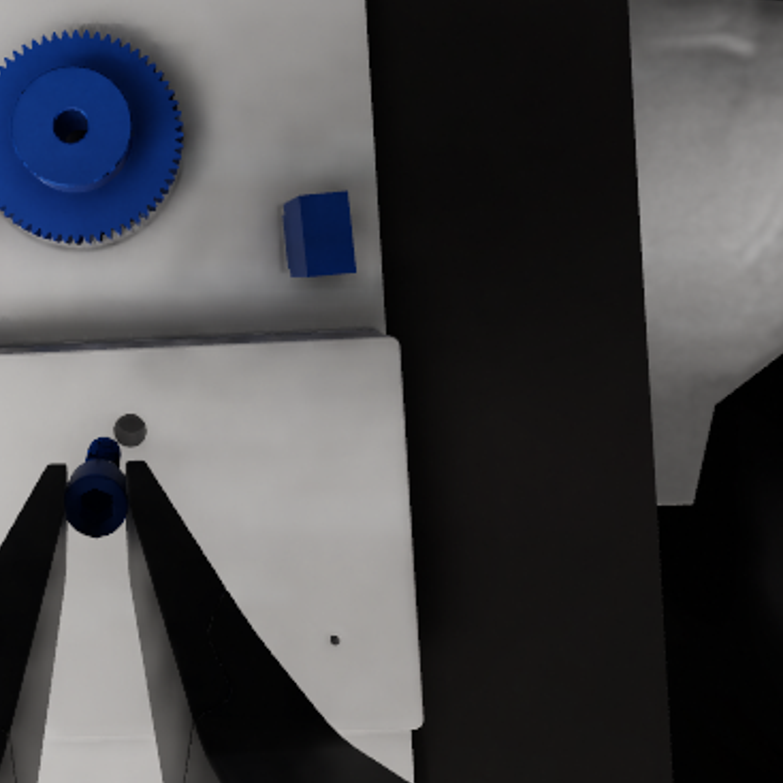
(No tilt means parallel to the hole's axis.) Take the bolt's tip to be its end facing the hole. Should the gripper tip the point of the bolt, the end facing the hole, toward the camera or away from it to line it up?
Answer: Away from it
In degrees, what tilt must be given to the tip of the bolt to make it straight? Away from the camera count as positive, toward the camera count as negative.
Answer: +3.5°
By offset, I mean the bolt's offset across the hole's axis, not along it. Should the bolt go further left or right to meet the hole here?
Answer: right
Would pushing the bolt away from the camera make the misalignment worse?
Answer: Yes
